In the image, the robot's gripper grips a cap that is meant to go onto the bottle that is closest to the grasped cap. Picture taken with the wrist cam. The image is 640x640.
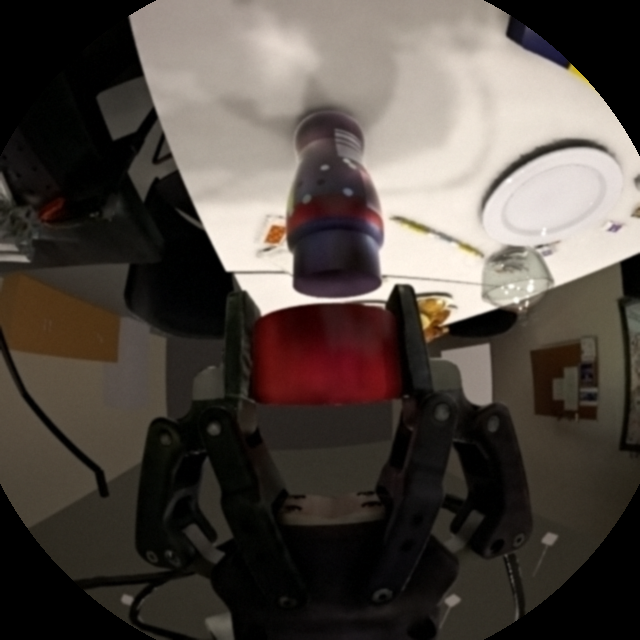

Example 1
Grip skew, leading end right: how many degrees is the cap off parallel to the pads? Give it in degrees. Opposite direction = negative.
1
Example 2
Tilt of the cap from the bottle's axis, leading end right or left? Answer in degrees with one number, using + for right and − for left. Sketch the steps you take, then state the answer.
Leading end at [324, 327]
20 mm back along its center line: [325, 381]
If it were straight, that would be at [325, 381]
The difference has a component of 0.2 px right
At about 2.81 px/mm, that's 0.2 / 2.81 = 0.1 mm
Its back end leans asin(0.1 / 20) = 0° that way
Final answer: 0
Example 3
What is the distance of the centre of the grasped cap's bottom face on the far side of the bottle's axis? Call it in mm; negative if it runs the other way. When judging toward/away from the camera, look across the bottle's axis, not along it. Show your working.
Leading end at [324, 327], bottle at [337, 286]
Gap along the axis ≈ 22.0 mm
Pushed straight on, it lands at [322, 271]
Its miss has a component of 16.2 px toward the camera
Scale that way ≈ 0.8 px/mm
Offset = 16.2 / 0.8 = 20.2 mm
Final answer: -20.2
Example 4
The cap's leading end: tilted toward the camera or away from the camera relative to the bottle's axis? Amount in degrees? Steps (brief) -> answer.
If it were straight, the cap would be seen about 81° from end-on
It's seen about 75° from end-on
Its back end leans 81 - 75 = 6° toward the camera, so its leading end points away from the camera
Final answer: Away, 6°
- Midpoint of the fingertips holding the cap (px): [322, 292]
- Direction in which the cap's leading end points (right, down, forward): [-0.03, -0.96, 0.29]
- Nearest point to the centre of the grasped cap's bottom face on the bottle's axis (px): [339, 333]
